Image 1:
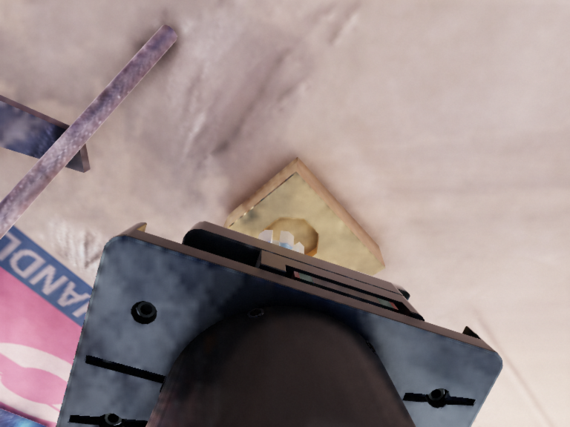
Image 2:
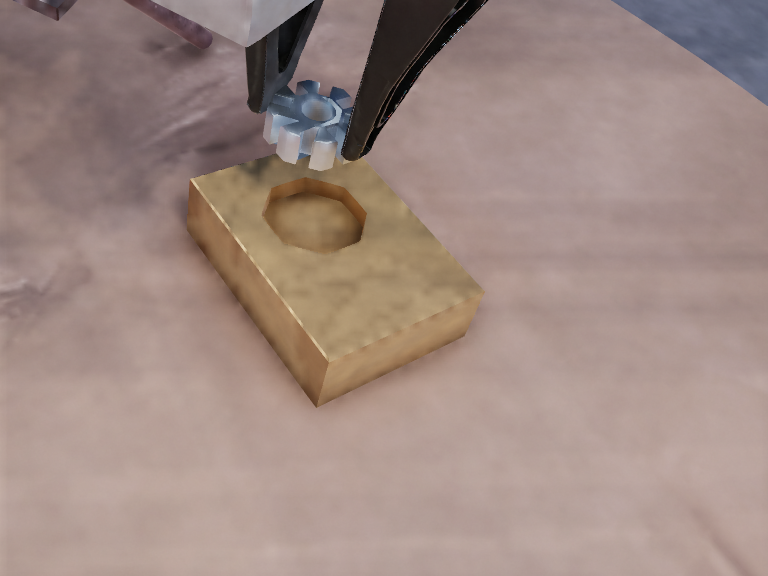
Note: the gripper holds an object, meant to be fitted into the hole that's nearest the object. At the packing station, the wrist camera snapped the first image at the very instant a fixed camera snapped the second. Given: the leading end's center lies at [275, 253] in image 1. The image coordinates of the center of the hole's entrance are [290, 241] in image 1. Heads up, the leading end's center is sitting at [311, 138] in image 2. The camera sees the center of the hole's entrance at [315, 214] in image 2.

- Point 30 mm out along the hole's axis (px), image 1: [287, 271]
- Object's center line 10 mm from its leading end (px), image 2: [316, 114]
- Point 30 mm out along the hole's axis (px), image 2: [329, 148]
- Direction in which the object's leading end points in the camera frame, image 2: [-0.22, 0.64, 0.73]
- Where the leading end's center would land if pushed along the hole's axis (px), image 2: [301, 193]
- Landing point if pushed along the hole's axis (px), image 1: [279, 229]
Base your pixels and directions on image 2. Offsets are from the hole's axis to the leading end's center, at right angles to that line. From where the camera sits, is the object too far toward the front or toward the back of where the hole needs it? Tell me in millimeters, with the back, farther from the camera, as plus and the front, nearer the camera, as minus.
+8.8 mm
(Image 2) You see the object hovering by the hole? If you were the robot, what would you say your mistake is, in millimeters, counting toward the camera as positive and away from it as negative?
-8.8 mm
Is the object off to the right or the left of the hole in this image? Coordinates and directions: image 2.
The left
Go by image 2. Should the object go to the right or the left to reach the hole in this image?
The right
